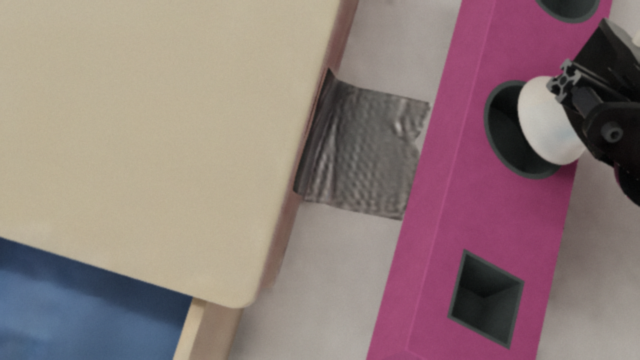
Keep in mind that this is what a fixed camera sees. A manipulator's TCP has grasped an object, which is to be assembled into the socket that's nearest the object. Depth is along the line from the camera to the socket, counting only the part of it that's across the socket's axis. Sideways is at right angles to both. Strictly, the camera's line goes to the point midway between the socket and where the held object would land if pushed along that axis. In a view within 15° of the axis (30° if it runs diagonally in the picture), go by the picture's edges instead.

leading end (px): (549, 121)
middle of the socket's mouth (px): (526, 129)
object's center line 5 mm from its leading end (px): (561, 116)
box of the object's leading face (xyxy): [516, 78, 582, 165]
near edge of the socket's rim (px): (495, 145)
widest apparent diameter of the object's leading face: 92 px
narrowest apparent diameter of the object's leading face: 59 px
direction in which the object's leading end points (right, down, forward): [-0.61, 0.29, 0.74]
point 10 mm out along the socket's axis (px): (545, 119)
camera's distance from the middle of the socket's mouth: 55.0 cm
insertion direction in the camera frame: [-0.51, 0.30, 0.81]
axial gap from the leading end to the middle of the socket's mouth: 8.0 mm
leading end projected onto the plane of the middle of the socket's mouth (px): (534, 129)

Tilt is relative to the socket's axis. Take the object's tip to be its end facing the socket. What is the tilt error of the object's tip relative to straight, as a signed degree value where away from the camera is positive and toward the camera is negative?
-7°

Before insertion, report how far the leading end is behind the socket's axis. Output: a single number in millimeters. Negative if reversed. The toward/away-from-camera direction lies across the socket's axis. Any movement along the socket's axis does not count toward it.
3.3

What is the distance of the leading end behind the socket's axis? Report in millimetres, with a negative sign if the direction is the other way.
3.3

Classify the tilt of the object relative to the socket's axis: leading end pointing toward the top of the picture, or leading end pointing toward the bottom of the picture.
up

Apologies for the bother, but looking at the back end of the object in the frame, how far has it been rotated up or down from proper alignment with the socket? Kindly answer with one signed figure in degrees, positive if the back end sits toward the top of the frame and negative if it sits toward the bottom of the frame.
-3°
